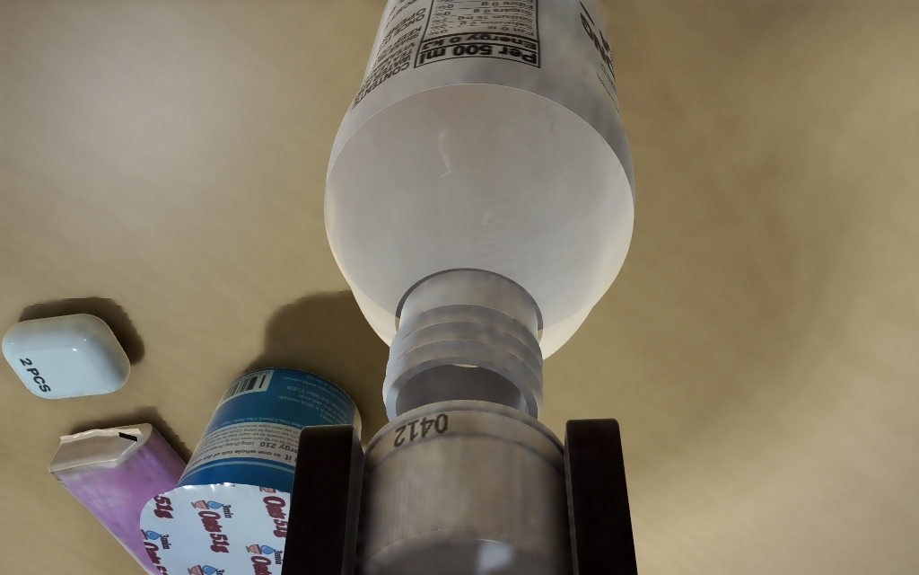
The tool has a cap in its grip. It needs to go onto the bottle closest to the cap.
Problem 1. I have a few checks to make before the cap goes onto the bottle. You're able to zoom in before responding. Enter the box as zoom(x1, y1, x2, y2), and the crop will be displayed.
zoom(250, 175, 650, 575)
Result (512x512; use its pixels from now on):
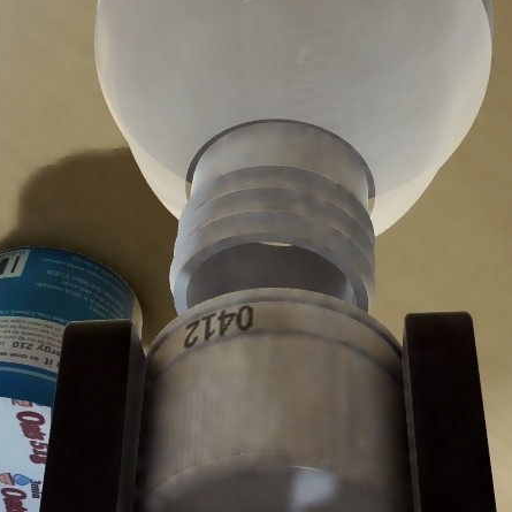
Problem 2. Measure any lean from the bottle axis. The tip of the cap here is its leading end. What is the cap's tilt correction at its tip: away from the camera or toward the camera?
The tip needs 5° toward the camera.
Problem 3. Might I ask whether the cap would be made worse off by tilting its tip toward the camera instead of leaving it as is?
No
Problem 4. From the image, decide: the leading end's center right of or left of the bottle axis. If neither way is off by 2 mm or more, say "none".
none
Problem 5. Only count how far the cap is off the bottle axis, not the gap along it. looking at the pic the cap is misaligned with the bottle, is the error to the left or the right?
to the right
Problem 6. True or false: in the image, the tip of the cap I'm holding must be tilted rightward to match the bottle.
True
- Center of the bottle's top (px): (270, 303)
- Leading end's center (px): (276, 387)
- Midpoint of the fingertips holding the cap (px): (273, 358)
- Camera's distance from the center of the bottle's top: 14.6 cm
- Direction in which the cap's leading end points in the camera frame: [0.02, -0.57, 0.82]
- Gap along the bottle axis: 13.3 mm
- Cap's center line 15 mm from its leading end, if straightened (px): (268, 498)
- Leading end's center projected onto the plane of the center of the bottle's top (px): (282, 304)
